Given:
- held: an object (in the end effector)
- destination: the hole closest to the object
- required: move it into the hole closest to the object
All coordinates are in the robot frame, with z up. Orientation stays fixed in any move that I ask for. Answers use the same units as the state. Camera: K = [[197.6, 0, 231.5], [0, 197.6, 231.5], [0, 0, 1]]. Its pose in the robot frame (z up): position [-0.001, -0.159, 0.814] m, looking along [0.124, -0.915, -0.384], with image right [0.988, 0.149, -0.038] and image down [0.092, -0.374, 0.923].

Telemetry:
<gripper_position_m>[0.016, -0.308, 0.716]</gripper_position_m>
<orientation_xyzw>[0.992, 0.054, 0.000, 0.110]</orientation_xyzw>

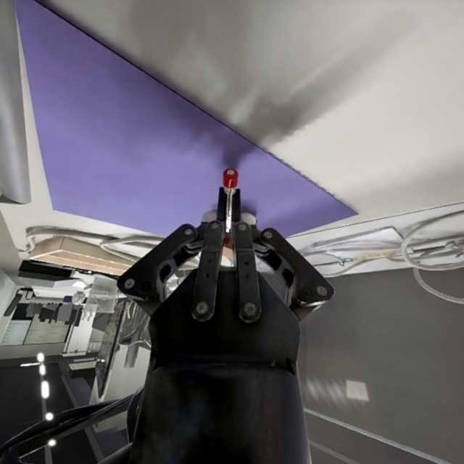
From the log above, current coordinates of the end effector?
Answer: [0.016, -0.308, 0.716]
